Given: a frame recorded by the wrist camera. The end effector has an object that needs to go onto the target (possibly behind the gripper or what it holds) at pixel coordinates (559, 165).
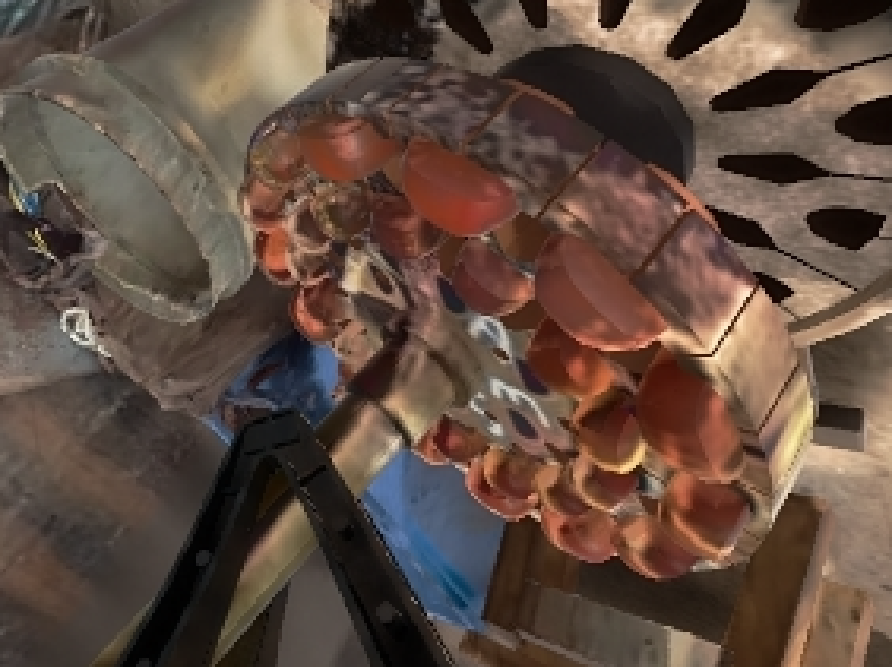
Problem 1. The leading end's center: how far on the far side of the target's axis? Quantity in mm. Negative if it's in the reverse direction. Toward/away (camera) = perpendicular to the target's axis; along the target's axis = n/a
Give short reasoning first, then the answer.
Leading end at (493, 288), target at (559, 165)
Gap along the axis ≈ 39.4 mm
Pushed straight on, it lands at (549, 195)
Its miss has a component of 30.9 px away from the camera
Scale that way ≈ 2.86 px/mm
Offset = 30.9 / 2.86 = 10.8 mm
Answer: 10.8

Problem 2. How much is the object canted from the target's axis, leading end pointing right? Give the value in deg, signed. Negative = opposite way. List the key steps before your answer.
Leading end at (493, 288)
50 mm back along its center line: (359, 436)
If it were straight, that would be at (394, 452)
The difference has a component of 38.7 px left
At about 4.87 px/mm, that's 38.7 / 4.87 = 7.9 mm
Its rear end leans asin(7.9 / 50) = 9° that way, so its leading end points right
Answer: 9

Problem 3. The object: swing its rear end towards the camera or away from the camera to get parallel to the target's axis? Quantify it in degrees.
8° towards
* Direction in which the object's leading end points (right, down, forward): [0.69, -0.62, 0.36]
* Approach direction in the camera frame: [0.56, -0.64, 0.52]
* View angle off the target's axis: 39°
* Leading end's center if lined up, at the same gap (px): (500, 260)
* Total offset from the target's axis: 11.0 mm
